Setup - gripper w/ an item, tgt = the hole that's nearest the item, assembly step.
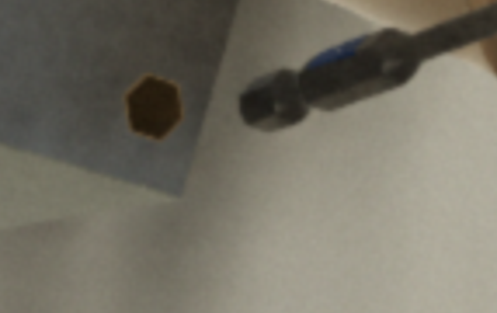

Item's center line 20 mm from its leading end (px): x=366, y=66

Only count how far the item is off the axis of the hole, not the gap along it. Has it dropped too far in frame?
Yes

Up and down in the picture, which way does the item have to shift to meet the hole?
Up
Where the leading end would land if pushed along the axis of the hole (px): x=186, y=121

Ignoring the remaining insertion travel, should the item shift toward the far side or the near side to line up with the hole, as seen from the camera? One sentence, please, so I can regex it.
It should shift toward the near side.

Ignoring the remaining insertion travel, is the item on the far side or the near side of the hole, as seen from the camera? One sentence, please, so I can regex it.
It is on the far side.
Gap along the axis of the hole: 13.6 mm
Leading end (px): x=258, y=107
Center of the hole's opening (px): x=154, y=107

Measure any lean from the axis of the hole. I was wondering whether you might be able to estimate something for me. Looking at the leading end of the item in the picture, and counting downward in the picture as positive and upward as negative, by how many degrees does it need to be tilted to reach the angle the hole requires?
-6.4°

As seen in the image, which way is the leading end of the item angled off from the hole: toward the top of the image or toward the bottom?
bottom

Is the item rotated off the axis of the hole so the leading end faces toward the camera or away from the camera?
Away

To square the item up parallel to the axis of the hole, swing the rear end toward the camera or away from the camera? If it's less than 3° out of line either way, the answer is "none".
none
